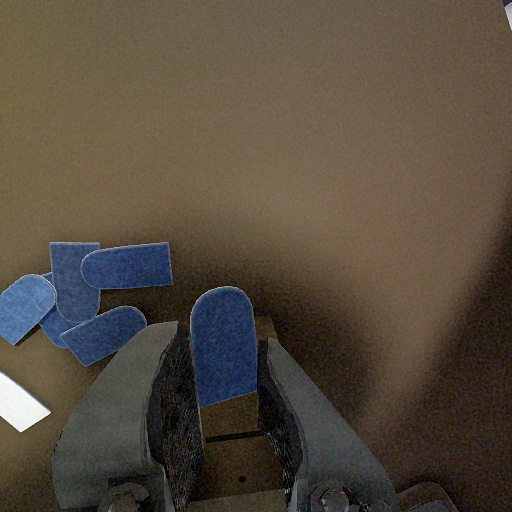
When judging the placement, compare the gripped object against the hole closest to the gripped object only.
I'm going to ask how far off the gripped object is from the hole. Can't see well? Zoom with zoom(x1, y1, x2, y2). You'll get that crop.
zoom(100, 220, 380, 500)
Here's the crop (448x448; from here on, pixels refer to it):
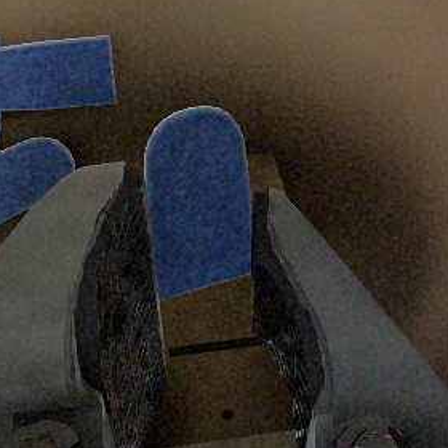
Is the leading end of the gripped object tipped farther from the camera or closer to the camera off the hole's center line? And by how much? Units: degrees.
0 degrees
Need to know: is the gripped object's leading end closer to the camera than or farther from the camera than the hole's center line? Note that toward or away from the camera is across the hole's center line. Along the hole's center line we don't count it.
closer
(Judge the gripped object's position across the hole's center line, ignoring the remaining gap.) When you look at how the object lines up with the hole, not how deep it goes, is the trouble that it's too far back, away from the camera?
No
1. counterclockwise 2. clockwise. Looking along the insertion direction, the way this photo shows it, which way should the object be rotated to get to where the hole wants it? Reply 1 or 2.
2
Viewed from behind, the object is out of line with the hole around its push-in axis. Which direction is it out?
Counterclockwise
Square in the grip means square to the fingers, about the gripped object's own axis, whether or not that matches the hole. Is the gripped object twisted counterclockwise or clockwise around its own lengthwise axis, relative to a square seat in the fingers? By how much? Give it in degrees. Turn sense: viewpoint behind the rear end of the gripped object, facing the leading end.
counterclockwise, 16 degrees
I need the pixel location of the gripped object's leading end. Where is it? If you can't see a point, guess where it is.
(205, 284)
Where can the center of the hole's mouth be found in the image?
(218, 345)
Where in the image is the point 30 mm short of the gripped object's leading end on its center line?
(194, 145)
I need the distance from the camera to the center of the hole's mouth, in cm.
16.1 cm
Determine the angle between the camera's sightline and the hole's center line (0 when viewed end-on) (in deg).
46 degrees
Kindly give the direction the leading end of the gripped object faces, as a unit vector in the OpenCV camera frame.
[0.04, 0.92, 0.40]
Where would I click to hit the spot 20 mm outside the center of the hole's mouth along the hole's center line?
(212, 264)
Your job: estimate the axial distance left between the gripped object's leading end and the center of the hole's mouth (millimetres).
17.4 mm
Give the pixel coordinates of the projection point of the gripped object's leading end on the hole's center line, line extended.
(213, 275)
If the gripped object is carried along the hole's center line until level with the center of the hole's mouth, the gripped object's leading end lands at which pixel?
(211, 355)
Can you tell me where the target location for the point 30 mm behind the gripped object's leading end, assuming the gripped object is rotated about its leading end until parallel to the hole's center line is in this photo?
(193, 145)
